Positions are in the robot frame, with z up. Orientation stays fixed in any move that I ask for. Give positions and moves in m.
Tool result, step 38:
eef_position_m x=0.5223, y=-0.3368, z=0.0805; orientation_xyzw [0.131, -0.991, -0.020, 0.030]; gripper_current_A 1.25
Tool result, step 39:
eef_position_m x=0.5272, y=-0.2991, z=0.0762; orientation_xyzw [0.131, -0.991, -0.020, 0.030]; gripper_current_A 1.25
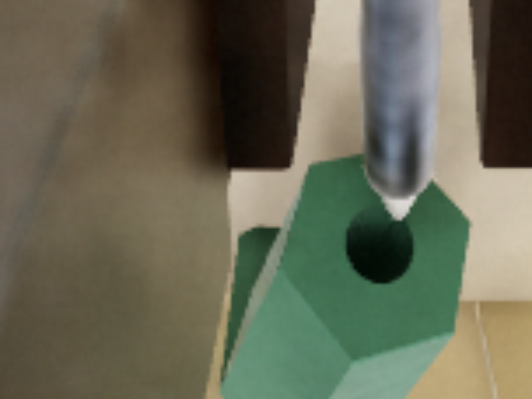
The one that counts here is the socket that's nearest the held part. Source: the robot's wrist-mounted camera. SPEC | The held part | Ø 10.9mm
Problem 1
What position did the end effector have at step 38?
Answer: x=0.5223, y=-0.3368, z=0.0805
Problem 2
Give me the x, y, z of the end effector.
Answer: x=0.5272, y=-0.2991, z=0.0762
